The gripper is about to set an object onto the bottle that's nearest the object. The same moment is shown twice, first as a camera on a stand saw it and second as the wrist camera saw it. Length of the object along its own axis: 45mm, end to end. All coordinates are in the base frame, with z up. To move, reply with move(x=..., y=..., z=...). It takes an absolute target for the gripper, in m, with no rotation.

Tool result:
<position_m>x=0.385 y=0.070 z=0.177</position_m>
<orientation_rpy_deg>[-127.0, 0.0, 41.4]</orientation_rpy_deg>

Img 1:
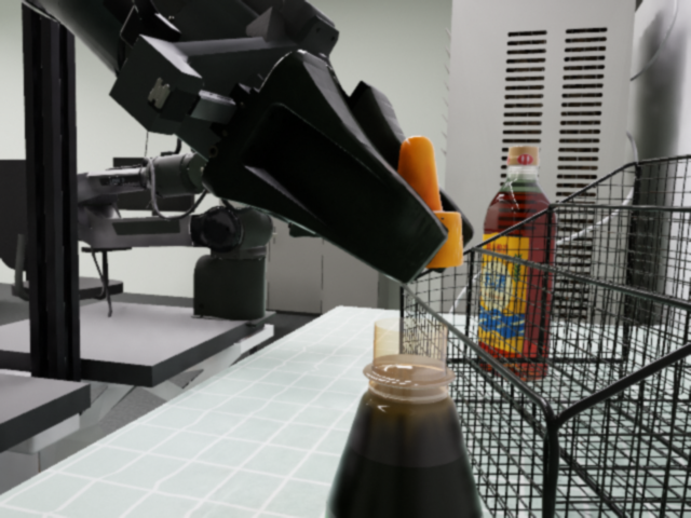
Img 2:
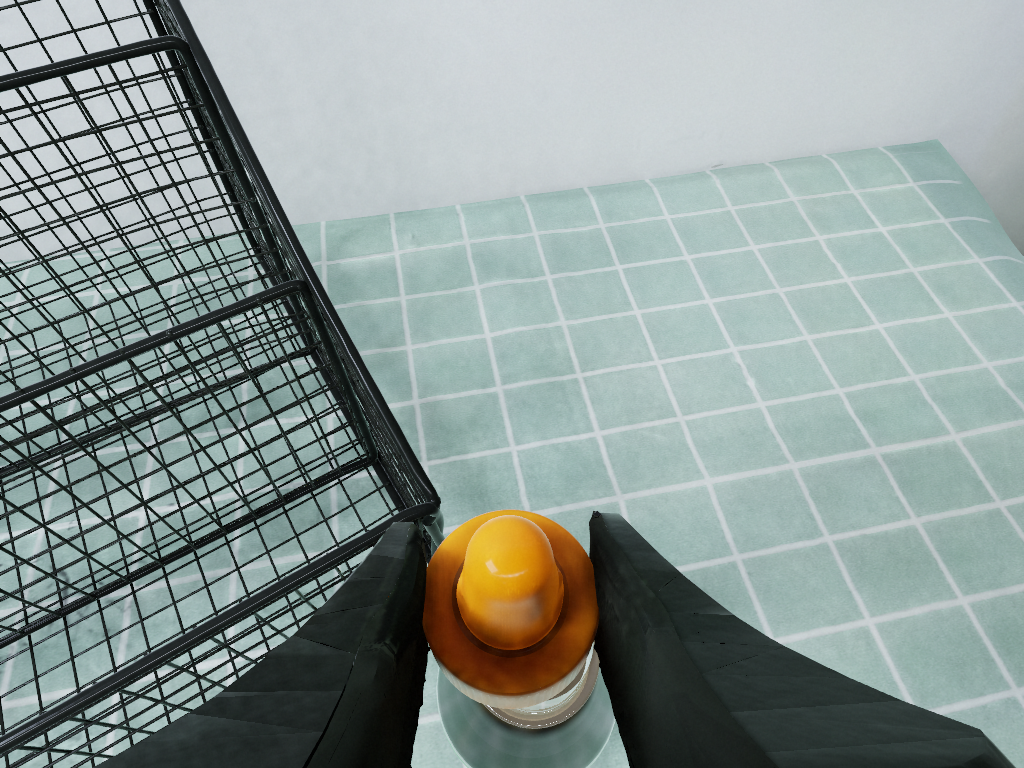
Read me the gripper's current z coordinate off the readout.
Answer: 0.177 m
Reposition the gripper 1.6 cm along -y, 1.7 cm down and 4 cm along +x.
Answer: move(x=0.425, y=0.054, z=0.160)
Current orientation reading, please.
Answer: [-127.0, 0.0, 41.4]
